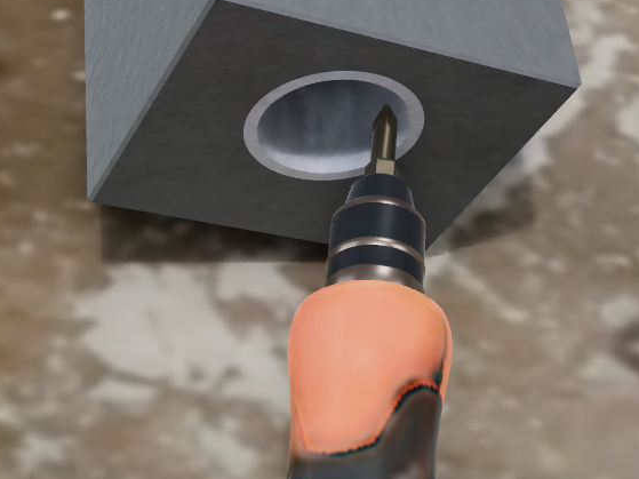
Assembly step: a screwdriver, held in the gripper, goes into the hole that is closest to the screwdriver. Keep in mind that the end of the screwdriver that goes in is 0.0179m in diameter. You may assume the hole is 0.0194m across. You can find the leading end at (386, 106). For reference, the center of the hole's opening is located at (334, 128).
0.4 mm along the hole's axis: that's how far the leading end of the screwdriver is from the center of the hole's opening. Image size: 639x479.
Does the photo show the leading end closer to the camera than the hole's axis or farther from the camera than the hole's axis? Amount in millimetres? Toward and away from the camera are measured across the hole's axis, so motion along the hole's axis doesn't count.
4 mm closer

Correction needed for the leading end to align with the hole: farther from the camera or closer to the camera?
farther

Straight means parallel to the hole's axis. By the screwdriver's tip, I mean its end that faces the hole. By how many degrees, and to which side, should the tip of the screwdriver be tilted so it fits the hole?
10° to the left

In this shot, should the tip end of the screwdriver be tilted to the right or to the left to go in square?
It should be tilted to the left.

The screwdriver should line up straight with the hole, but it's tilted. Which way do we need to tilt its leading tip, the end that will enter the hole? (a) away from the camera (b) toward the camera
b

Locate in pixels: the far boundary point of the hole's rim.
(341, 171)

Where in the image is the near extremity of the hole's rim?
(326, 80)

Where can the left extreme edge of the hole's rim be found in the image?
(257, 138)

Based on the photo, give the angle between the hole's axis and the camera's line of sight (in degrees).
54

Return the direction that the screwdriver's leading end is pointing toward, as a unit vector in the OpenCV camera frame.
[0.05, -0.80, 0.60]

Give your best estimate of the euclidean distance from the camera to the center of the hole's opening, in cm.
19.2 cm

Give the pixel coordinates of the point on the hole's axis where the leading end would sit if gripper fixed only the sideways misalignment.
(334, 130)

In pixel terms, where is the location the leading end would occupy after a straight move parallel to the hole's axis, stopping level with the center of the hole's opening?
(386, 103)
